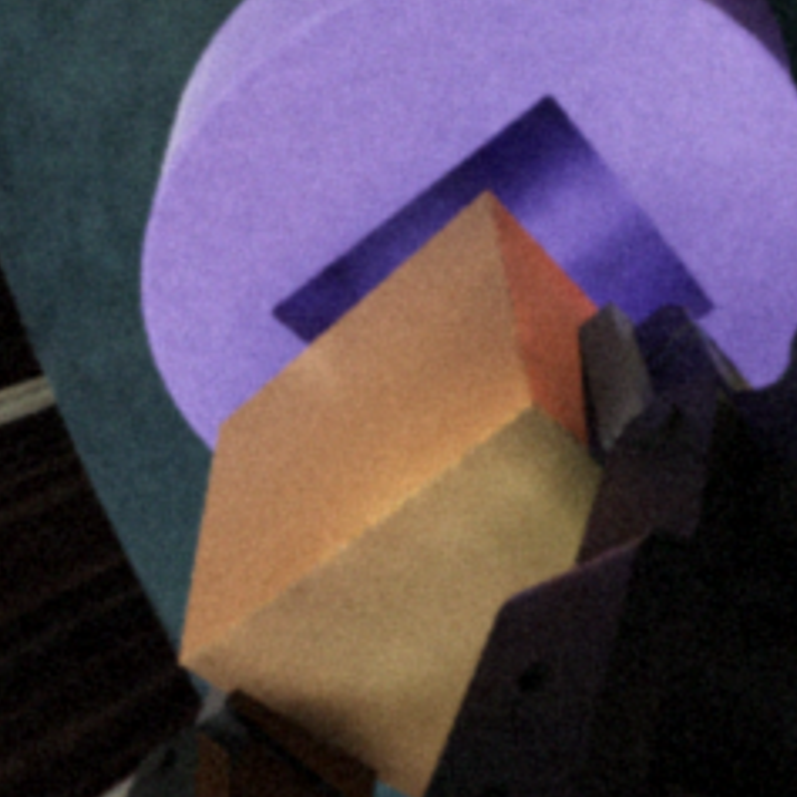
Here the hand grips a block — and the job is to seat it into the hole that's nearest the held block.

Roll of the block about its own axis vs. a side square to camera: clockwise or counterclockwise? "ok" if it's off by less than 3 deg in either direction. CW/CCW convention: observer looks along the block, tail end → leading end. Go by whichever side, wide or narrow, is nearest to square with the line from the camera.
counterclockwise
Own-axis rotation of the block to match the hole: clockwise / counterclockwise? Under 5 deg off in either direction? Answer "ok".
ok
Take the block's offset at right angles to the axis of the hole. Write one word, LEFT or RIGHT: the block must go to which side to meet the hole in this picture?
RIGHT
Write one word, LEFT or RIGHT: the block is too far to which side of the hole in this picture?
LEFT
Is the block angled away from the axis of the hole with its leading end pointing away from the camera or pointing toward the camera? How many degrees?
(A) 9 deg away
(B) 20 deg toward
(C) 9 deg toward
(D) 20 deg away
A
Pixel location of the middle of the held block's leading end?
(463, 418)
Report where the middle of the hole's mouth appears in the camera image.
(505, 309)
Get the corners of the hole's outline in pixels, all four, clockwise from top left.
(266, 310), (548, 93), (721, 303), (469, 474)
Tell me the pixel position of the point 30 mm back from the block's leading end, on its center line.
(488, 551)
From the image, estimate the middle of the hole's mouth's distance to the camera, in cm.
16.5 cm
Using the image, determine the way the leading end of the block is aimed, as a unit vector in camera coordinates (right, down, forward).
[-0.08, -0.34, 0.94]
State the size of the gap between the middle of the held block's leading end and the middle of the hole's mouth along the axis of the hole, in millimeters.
23 mm
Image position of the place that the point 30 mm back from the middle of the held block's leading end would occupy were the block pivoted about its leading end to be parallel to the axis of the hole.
(495, 576)
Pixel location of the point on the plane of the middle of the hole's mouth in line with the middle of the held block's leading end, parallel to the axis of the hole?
(444, 326)
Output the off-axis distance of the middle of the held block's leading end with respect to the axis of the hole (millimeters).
11 mm
